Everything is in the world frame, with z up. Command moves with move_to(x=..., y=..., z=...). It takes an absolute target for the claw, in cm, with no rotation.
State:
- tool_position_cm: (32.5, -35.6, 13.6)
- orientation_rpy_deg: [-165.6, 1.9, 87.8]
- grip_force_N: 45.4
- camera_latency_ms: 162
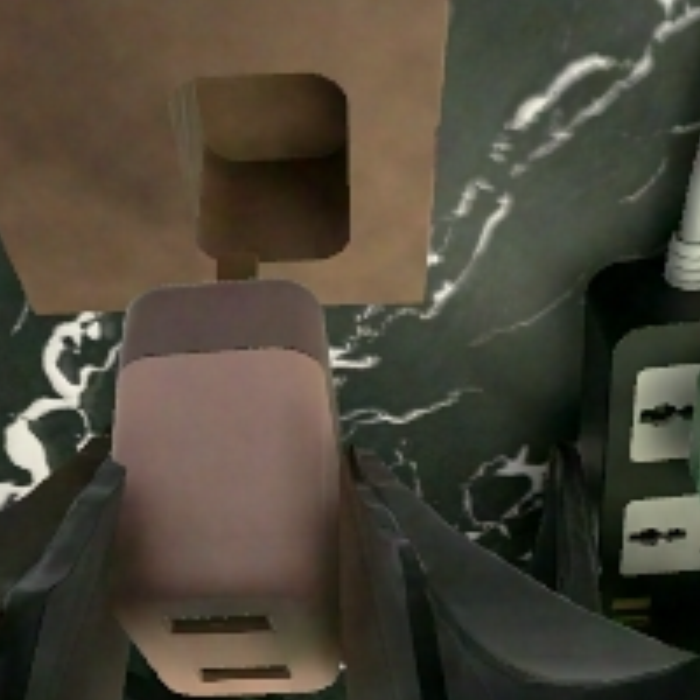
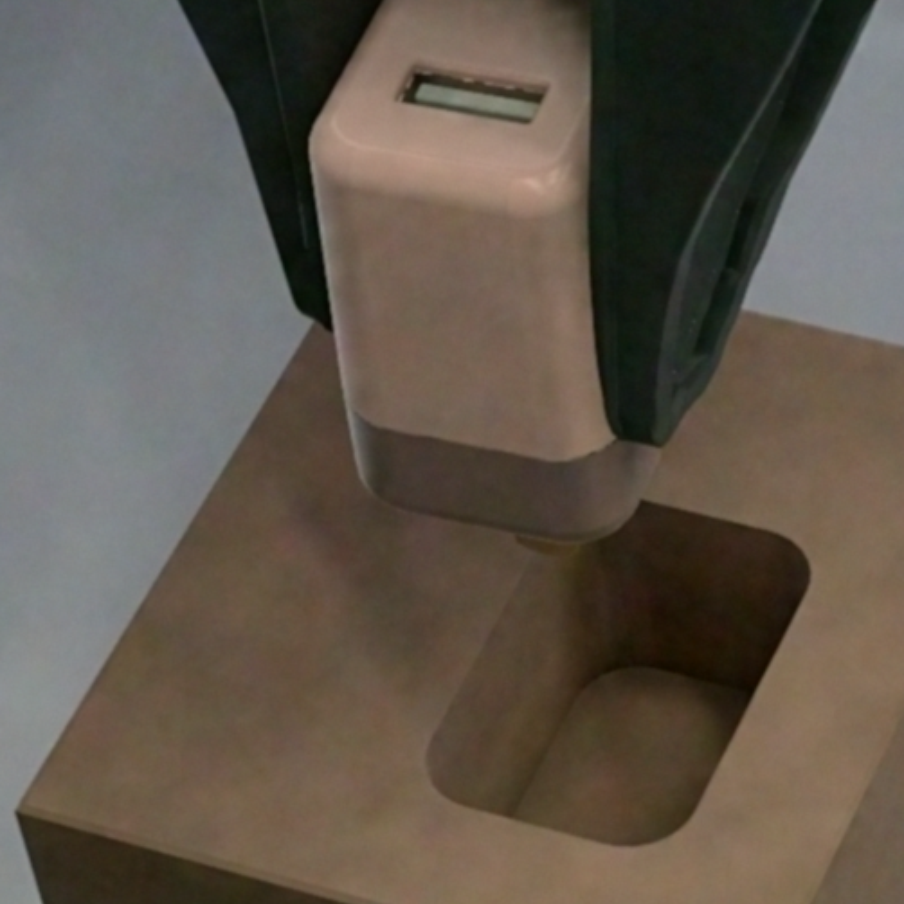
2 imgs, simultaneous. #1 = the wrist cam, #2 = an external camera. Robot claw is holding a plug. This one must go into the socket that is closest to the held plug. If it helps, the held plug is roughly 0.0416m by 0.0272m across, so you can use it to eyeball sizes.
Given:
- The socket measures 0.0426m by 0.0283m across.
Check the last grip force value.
45.4 N
